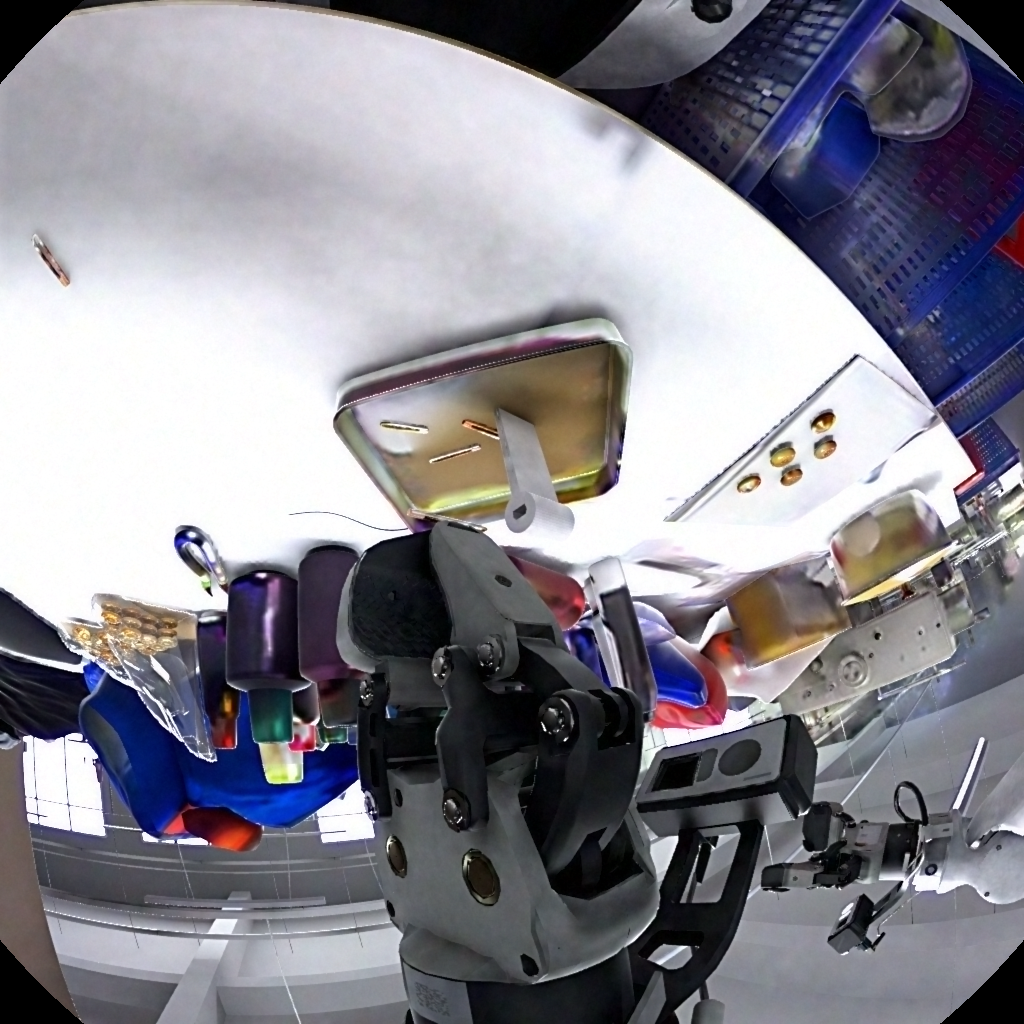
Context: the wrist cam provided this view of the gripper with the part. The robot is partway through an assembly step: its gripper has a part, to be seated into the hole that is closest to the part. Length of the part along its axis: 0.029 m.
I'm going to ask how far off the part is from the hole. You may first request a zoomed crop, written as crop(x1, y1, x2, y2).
crop(410, 460, 580, 630)
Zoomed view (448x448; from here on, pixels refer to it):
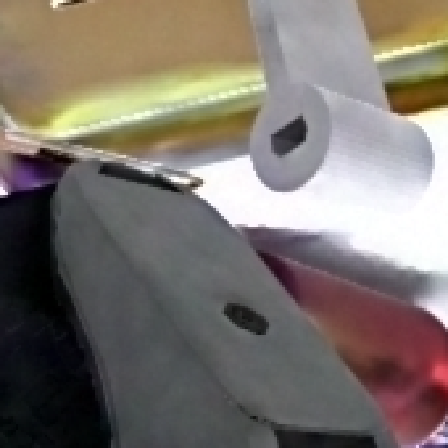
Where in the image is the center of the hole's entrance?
[289, 137]
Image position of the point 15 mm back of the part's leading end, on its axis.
[100, 162]
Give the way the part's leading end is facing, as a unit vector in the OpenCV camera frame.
[0.77, 0.21, 0.61]
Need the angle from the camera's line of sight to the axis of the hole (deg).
46
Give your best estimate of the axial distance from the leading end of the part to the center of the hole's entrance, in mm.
19
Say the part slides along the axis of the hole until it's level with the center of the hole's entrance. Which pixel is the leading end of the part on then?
[302, 210]
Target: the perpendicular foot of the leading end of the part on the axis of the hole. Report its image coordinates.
[190, 107]
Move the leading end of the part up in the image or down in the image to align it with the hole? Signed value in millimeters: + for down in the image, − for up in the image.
-9
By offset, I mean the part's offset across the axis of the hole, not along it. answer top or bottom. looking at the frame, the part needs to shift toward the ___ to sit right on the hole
top
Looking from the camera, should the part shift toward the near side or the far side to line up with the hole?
Far side
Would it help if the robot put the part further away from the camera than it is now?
Yes
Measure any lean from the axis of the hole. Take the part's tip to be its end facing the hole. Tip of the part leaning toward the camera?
Yes
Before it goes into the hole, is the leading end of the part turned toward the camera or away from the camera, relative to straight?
toward
